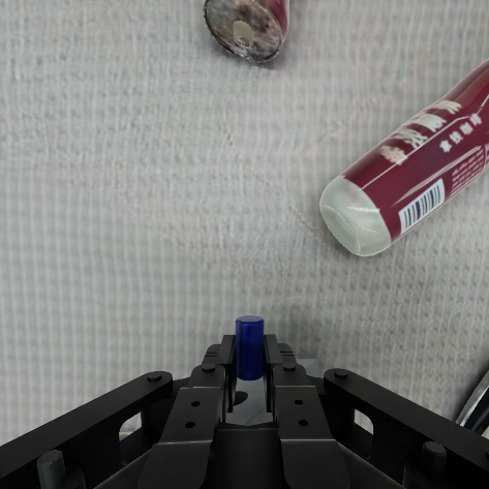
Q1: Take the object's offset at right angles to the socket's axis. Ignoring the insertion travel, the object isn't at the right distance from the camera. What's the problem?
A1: It's too close to the camera.

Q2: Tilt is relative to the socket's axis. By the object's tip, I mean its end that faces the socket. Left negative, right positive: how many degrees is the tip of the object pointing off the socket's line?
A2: -10°

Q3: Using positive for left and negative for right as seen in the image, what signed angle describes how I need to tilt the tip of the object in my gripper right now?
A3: -10°

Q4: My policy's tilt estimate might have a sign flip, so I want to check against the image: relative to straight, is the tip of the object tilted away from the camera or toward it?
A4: The tip is tilted away from the camera.

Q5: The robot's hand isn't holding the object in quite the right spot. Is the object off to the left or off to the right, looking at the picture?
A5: It's off to the right.

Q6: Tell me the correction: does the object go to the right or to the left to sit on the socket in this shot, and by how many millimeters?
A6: To the left, 12.4 millimeters

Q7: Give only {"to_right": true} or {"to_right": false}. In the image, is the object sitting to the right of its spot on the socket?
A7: {"to_right": true}
